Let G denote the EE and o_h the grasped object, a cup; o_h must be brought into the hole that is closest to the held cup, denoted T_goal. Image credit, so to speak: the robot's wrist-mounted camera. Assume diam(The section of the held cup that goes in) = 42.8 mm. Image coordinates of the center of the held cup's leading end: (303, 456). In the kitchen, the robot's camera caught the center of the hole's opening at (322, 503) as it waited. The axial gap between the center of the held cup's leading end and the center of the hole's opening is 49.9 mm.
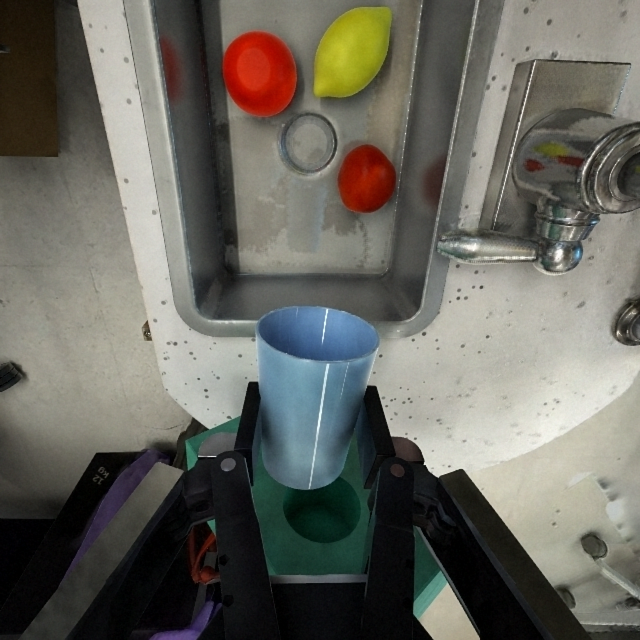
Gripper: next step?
Swing the cup's tail end 4° nearer to the camera, pivoting on its leading end. Move the cup 12.8 mm to the right and 13.9 mm further from the camera. Then guide it straight in.
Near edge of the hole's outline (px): (317, 542)
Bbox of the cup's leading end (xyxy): [262, 428, 344, 491]
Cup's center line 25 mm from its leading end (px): (308, 413)
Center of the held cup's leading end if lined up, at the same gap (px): (333, 439)
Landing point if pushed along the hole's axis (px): (295, 523)
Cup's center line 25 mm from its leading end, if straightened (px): (308, 416)
